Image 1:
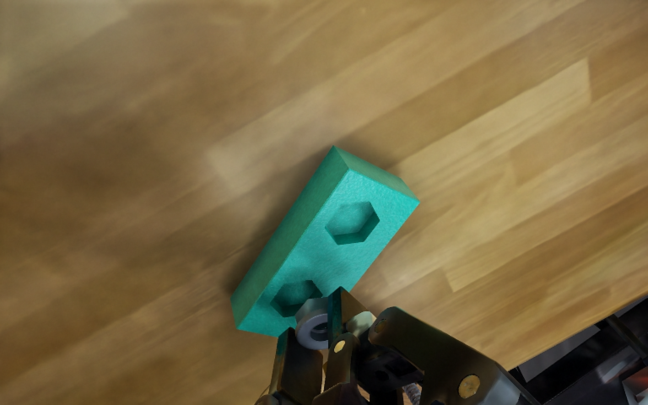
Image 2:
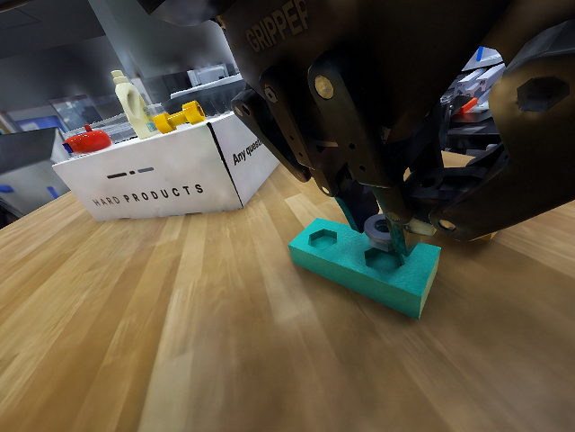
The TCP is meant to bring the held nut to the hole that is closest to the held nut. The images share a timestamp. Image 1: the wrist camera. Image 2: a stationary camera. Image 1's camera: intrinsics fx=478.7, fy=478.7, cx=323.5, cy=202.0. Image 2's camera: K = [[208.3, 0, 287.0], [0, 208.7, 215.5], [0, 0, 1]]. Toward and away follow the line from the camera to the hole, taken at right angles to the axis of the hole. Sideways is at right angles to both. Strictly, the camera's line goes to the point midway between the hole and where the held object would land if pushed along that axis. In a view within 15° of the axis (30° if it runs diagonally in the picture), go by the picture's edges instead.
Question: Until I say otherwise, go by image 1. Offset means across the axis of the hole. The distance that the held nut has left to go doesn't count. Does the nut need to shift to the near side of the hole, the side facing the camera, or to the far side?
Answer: near

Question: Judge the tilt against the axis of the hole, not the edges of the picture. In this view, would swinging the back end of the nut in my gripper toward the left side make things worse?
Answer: Yes

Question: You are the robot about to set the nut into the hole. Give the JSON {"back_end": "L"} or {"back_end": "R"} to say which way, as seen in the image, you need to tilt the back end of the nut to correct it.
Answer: {"back_end": "R"}

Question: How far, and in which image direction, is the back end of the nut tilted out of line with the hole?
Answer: 4° to the left

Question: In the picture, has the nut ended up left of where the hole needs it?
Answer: No

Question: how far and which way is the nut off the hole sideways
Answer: 7.0 mm right
